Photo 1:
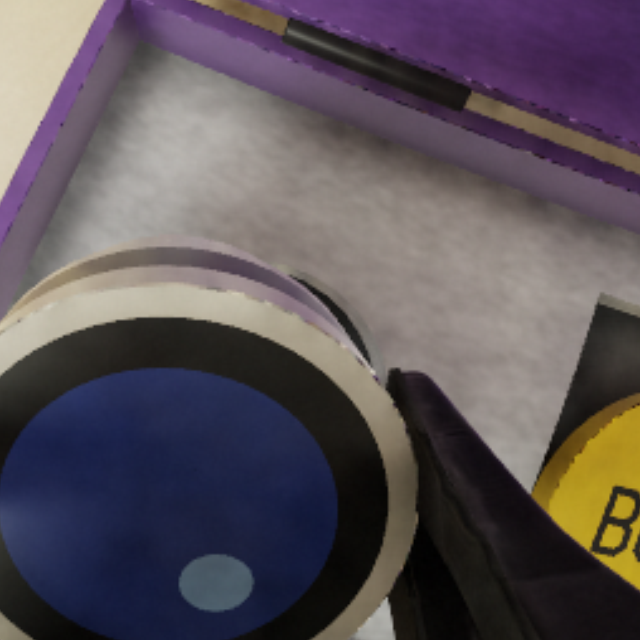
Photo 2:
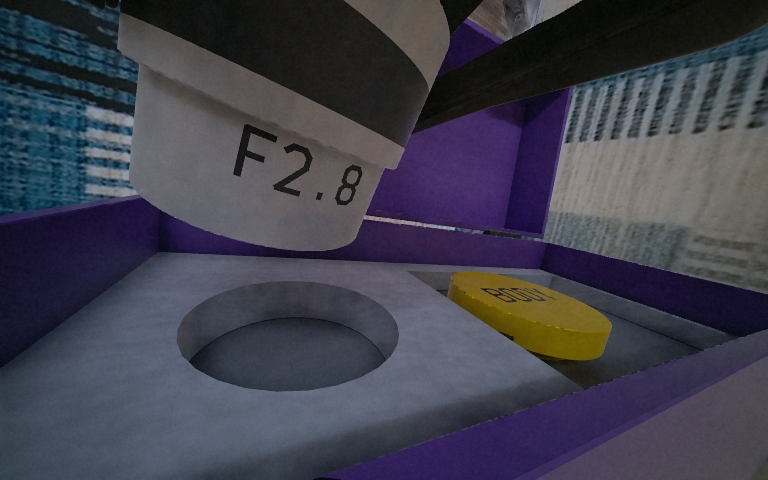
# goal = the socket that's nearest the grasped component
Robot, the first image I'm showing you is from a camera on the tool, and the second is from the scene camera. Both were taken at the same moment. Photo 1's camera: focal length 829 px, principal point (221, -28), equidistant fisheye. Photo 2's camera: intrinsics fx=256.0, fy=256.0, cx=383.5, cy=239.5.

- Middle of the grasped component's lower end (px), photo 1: (173, 383)
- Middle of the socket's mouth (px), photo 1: (242, 401)
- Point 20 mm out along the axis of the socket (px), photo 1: (245, 409)
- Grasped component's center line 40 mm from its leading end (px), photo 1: (168, 495)
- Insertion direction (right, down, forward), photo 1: [0.00, 0.43, 0.90]
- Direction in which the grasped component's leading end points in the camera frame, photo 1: [-0.04, 0.16, 0.99]
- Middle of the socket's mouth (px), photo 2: (302, 316)
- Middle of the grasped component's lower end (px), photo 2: (265, 201)
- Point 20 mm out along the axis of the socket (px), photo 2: (310, 251)
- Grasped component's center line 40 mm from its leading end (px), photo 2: (315, 22)
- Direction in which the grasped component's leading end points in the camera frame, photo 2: [-0.40, 0.86, 0.31]
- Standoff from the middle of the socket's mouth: 32.2 mm
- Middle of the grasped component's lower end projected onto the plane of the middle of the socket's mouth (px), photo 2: (254, 318)
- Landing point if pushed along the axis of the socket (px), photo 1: (183, 375)

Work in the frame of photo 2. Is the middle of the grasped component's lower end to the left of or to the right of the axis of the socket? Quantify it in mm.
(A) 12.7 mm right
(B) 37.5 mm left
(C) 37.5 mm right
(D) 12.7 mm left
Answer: D

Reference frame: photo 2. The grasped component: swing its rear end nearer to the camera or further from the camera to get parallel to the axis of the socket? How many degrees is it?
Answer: Further, 13.5°

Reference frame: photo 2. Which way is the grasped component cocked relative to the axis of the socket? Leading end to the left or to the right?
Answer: Left

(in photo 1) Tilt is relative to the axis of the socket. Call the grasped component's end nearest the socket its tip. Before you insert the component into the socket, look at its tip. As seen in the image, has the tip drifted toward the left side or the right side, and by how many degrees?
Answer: The left side, 2.2 degrees

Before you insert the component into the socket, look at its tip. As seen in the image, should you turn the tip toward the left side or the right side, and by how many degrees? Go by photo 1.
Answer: The right side, 2.2 degrees

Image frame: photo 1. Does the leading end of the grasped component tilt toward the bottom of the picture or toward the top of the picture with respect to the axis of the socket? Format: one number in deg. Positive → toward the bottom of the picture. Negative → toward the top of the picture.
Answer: -16.6
